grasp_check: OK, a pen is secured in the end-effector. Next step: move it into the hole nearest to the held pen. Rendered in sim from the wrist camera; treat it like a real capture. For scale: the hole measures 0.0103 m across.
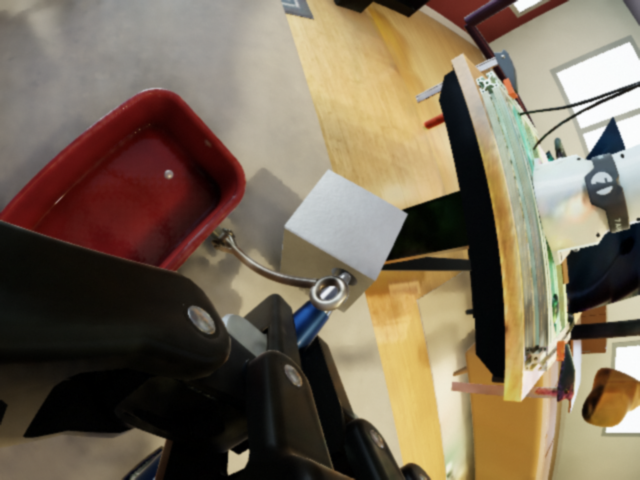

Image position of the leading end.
[347, 275]

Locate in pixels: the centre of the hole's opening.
[344, 276]

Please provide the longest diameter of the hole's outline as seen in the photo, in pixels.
29 px

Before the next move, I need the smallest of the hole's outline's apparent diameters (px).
12 px

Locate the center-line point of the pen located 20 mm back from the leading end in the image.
[308, 321]

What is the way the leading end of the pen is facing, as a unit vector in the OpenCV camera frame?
[0.63, -0.67, 0.39]

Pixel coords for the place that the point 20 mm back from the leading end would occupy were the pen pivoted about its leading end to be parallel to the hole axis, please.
[317, 327]

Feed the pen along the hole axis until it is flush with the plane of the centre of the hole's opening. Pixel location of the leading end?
[351, 269]

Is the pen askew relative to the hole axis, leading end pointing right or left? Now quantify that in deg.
Right, 9.6°

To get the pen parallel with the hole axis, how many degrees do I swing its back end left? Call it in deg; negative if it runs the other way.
-9.6

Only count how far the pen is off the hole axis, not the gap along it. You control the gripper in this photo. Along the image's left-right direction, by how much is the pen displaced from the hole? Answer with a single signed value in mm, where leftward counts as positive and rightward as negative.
-1 mm

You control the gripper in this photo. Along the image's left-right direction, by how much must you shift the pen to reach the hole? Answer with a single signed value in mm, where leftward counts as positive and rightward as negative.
+1 mm

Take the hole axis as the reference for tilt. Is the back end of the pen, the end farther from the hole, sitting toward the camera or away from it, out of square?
Away from it

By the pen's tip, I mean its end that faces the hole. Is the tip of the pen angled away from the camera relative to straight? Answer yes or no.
no

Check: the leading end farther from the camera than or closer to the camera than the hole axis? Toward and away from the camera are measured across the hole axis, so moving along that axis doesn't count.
Closer

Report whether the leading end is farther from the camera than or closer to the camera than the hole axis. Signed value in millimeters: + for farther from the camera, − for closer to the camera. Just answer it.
-8
